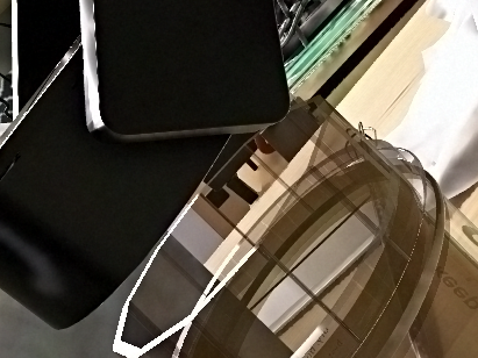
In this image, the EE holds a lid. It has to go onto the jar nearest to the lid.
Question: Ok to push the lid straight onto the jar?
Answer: No. Swing the lid's rear end 7 deg toward the top of the picture and 4 deg further from the camera, pivoting on its leading end. Then guide it straight on.
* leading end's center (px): [165, 155]
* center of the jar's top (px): [223, 212]
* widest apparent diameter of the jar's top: 328 px
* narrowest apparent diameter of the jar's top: 79 px
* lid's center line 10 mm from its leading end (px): [110, 112]
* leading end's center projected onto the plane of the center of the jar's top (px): [223, 210]
